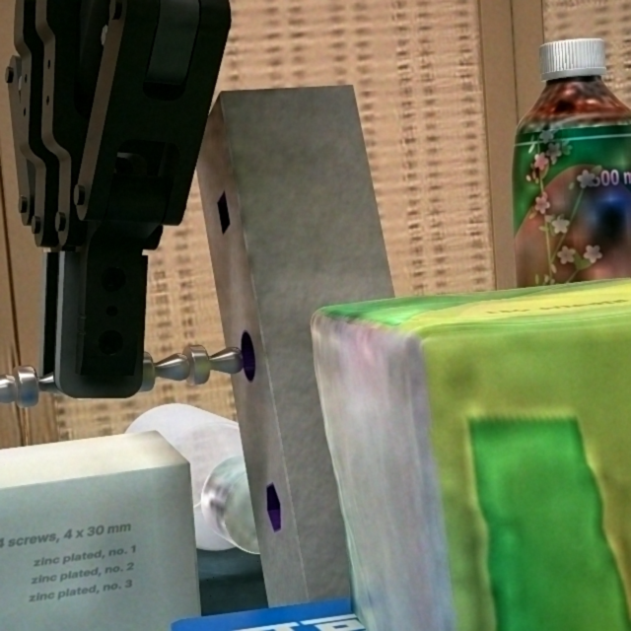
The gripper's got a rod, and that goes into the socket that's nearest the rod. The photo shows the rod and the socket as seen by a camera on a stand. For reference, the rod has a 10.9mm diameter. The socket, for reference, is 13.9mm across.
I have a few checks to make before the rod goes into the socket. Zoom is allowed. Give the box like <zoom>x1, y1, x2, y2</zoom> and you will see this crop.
<zoom>120, 270, 300, 450</zoom>
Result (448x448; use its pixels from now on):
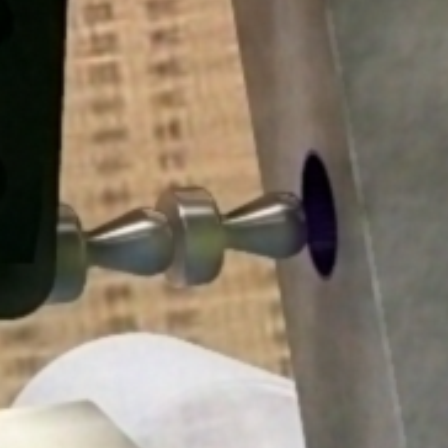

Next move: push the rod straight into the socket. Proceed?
No. Swing the rod's back end 6 degrees away from the camera, pivoting on its leading end. Then guide it straight in.

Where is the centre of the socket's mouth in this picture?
(318, 215)

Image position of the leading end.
(300, 222)

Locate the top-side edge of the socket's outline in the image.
(311, 153)

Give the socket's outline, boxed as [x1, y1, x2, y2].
[301, 154, 336, 276]

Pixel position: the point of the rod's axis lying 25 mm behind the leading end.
(87, 249)

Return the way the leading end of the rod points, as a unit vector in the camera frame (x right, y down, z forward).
[0.90, -0.10, 0.41]

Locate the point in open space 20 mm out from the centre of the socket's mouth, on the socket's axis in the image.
(145, 234)

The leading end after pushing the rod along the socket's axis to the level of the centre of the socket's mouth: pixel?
(320, 220)
